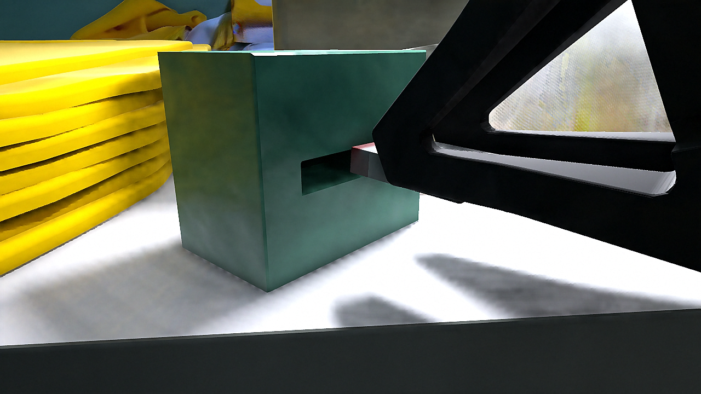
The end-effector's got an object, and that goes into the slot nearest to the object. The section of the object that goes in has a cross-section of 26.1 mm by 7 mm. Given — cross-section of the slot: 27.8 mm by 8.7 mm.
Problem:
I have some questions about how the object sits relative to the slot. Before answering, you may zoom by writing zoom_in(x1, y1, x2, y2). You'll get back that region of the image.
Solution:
zoom_in(250, 0, 470, 220)
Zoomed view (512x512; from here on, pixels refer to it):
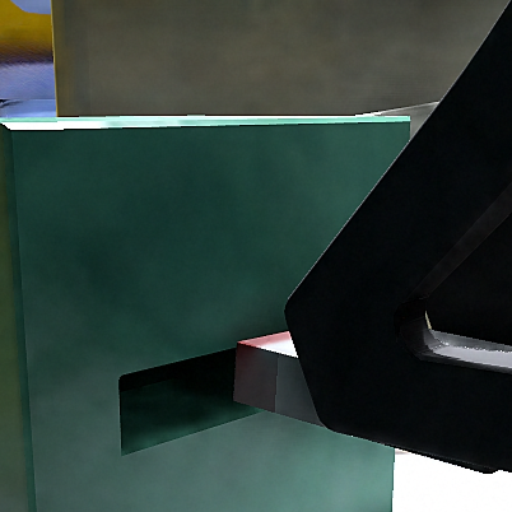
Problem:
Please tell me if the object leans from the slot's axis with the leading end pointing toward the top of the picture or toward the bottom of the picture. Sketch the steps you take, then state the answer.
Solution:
Leading end at [301, 354]
10 mm back along its center line: [368, 371]
If it were straight, that would be at [368, 367]
The difference has a component of 4.4 px toward the bottom of the picture
At about 8.58 px/mm, that's 4.4 / 8.58 = 0.5 mm
Its tail end leans asin(0.5 / 10) = 3° that way, so its leading end points toward the top of the picture
So: Up
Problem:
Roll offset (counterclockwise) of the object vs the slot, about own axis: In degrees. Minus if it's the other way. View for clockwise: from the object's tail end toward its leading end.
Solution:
-1
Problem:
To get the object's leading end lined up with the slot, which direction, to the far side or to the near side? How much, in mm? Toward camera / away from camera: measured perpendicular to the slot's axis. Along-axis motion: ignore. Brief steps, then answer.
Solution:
Leading end at [301, 354], slot at [211, 391]
Gap along the axis ≈ 0.5 mm
Pushed straight in, it lands at [298, 354]
Its miss has a component of 78.4 px to the far side
Scale that way ≈ 5.35 px/mm
Offset = 78.4 / 5.35 = 14.7 mm
So: Near side, 14.7 mm
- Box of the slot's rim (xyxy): [118, 334, 288, 456]
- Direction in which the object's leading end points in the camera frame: [-0.75, -0.26, 0.61]
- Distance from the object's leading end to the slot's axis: 16.0 mm
